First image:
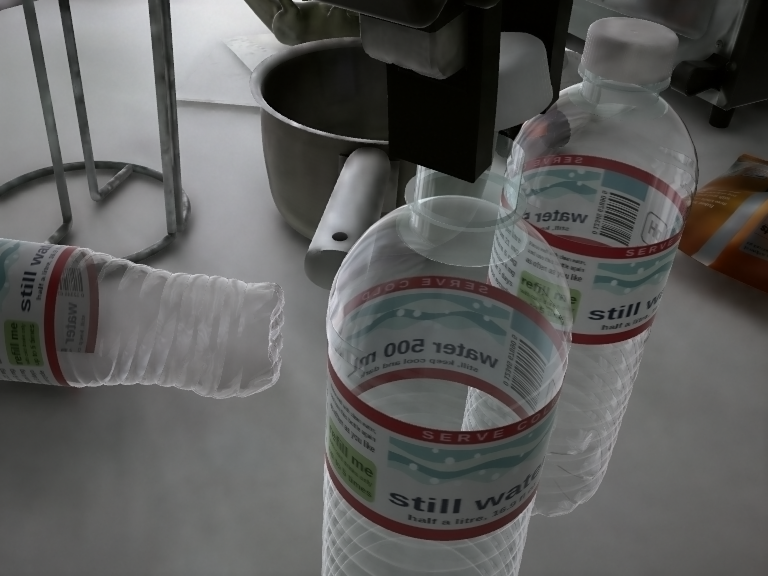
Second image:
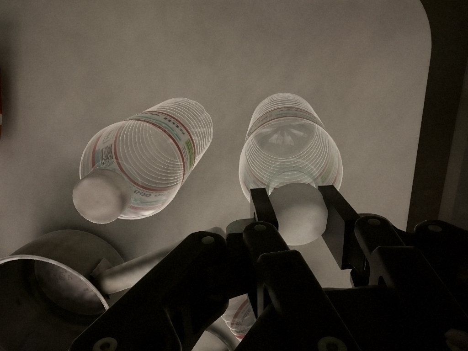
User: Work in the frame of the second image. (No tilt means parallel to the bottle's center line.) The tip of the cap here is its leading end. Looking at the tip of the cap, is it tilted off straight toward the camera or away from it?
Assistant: Toward
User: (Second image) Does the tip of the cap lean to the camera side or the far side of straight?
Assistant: It leans to the camera side, by 15.6°.
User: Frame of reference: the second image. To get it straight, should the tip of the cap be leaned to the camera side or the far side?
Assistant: Lean it 15.6° to the far side.
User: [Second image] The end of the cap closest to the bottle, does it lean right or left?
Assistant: It leans left.
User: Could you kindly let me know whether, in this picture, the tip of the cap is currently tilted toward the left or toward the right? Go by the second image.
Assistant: The tip is tilted toward the left.
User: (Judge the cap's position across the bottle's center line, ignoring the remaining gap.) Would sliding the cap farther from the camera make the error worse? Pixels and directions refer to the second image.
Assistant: No
